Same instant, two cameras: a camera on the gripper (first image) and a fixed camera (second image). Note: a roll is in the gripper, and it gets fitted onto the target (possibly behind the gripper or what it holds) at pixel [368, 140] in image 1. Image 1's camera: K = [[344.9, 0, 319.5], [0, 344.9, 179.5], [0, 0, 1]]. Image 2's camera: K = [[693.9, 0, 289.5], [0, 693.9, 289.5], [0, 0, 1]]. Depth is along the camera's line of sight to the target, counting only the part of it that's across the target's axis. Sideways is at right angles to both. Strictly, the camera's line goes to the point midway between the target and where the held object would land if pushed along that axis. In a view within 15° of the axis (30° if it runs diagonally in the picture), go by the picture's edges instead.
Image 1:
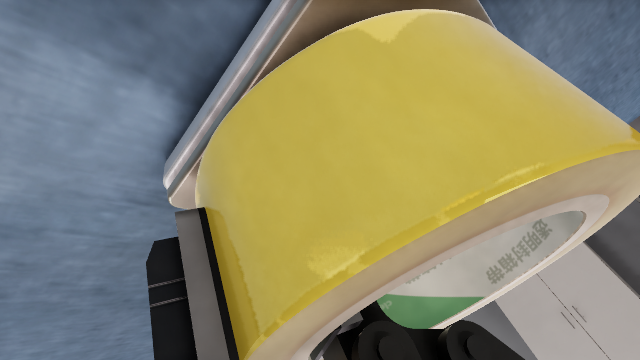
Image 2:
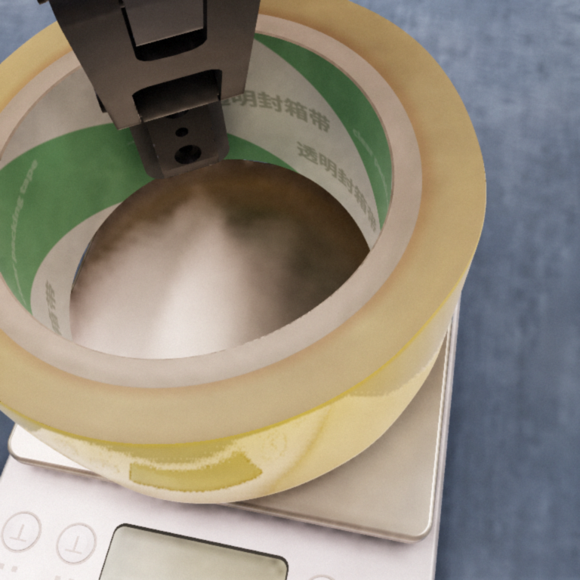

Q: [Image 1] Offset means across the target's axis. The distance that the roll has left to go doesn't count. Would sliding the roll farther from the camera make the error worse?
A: Yes
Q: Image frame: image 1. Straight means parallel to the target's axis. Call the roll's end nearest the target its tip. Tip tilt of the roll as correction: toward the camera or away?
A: As correction, the tip should be tilted 3° away from the camera.
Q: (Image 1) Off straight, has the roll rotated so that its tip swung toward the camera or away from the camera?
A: Toward the camera
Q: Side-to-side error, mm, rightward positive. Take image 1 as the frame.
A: -7.3 mm
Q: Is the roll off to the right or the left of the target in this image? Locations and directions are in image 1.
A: The left
